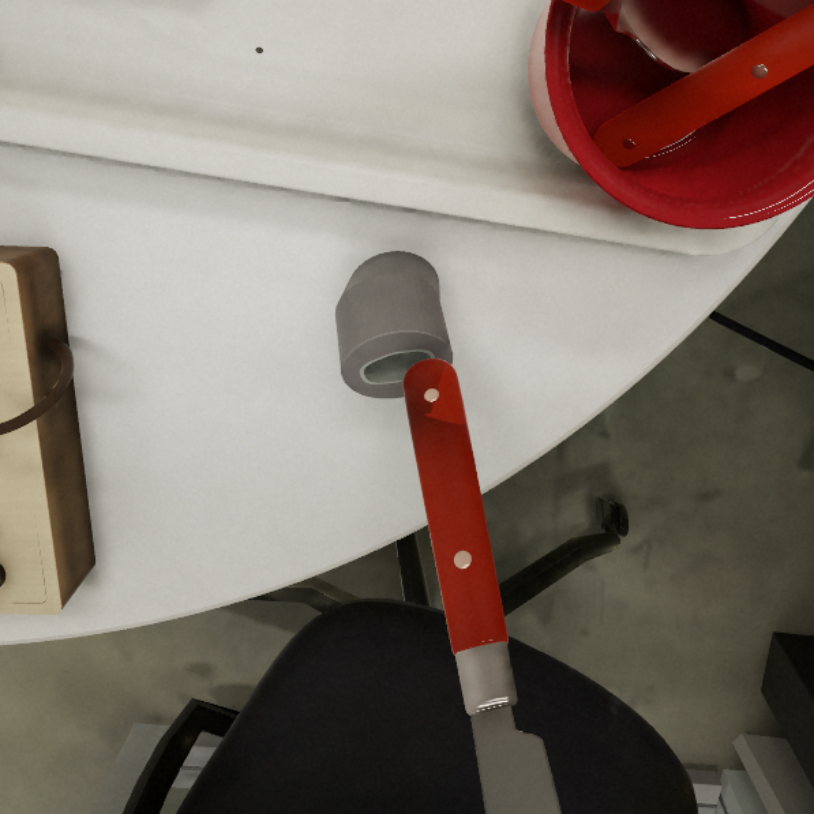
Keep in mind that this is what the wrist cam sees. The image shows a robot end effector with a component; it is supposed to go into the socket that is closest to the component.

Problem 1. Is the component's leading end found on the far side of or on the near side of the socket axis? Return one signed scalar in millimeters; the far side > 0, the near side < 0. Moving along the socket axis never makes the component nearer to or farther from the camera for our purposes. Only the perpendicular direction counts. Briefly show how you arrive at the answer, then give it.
Leading end at (426, 361), socket at (398, 367)
Gap along the axis ≈ 4.3 mm
Pushed straight in, it lands at (424, 351)
Its miss has a component of 10.7 px to the near side
Scale that way ≈ 1.75 px/mm
Offset = 10.7 / 1.75 = 6.1 mm
Final answer: -6.1
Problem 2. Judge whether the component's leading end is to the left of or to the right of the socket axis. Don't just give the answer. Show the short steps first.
Leading end at (426, 361), socket at (398, 367)
Gap along the axis ≈ 4.3 mm
Pushed straight in, it lands at (424, 351)
Its miss has a component of 28.8 px right
Scale that way ≈ 2.99 px/mm
Offset = 28.8 / 2.99 = 9.6 mm
Final answer: Right
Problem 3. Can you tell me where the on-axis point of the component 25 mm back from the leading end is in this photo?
(439, 427)
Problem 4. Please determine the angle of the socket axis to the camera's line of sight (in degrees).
55
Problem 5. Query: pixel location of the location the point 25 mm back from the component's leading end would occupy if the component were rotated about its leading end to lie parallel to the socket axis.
(440, 427)
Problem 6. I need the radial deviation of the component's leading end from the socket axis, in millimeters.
11.4
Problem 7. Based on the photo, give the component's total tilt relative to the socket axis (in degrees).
1
